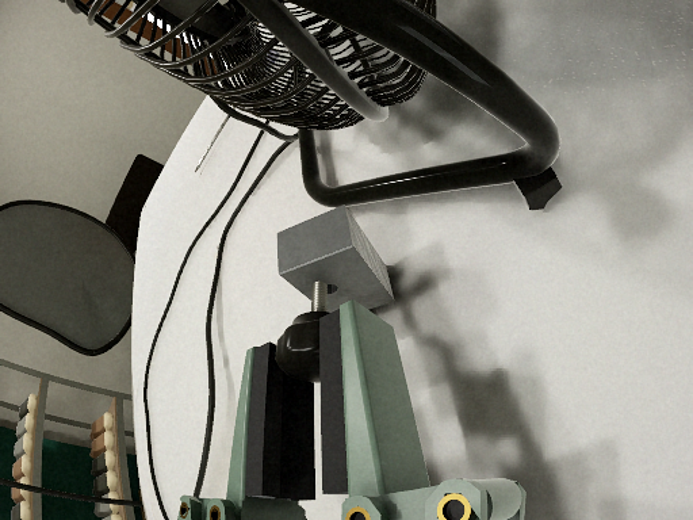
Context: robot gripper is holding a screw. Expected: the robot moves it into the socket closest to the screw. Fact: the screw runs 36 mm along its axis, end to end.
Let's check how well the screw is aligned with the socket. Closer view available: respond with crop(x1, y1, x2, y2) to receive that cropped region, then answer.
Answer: crop(250, 220, 390, 360)
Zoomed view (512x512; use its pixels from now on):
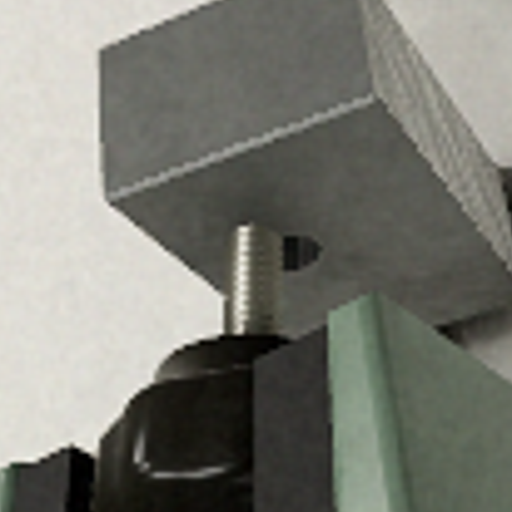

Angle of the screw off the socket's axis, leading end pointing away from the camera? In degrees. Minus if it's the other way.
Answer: 8

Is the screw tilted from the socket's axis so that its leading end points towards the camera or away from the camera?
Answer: Away

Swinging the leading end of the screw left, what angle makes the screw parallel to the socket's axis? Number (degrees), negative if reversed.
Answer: 6

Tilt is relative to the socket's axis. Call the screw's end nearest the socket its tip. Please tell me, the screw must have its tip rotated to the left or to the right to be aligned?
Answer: To the left.

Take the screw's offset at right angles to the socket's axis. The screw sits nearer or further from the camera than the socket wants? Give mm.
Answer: Nearer, 6.1 mm.

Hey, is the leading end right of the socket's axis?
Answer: No

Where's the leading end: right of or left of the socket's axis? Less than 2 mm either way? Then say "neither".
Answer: Left
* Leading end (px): [253, 242]
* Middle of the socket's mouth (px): [285, 254]
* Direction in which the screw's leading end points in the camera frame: [-0.03, -0.73, 0.68]
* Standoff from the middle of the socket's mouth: 1.6 mm
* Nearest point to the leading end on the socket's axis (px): [287, 268]
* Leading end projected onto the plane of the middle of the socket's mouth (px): [252, 229]
